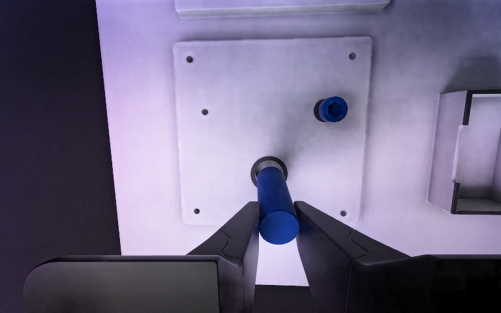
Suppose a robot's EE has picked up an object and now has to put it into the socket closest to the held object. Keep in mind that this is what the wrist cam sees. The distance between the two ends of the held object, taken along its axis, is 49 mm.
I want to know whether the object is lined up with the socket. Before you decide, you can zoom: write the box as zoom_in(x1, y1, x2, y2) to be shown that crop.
zoom_in(220, 130, 340, 250)
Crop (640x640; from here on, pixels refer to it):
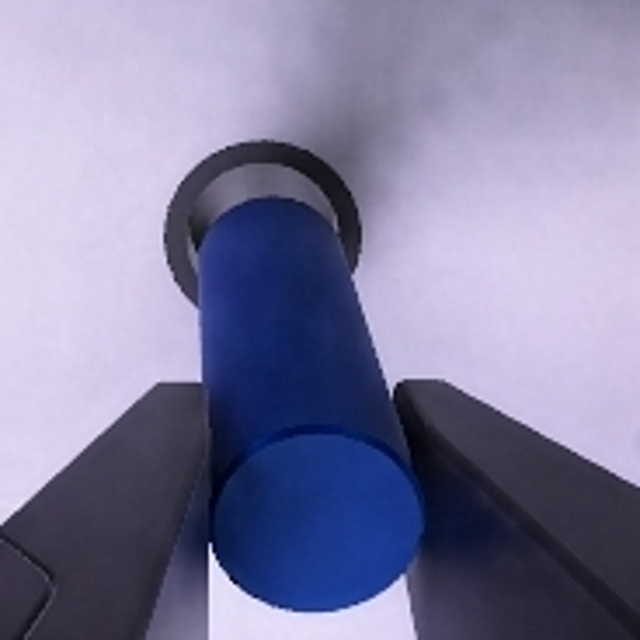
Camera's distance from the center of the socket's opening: 14.4 cm
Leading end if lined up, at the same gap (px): (262, 245)
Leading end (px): (270, 263)
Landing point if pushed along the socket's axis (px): (269, 255)

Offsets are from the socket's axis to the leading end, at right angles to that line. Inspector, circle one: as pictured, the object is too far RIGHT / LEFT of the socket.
Right
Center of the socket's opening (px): (262, 237)

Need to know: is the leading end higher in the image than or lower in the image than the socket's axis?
Lower

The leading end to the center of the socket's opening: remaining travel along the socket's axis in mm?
Hard to tell when looking along the axis: probably 1 to 17 mm. A look from the side would help.
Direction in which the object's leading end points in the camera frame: [0.01, -0.30, 0.95]

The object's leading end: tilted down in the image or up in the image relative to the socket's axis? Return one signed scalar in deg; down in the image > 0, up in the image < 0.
-8

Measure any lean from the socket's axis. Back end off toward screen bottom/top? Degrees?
Toward screen bottom, 8°

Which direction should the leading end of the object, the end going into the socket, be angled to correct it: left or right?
right
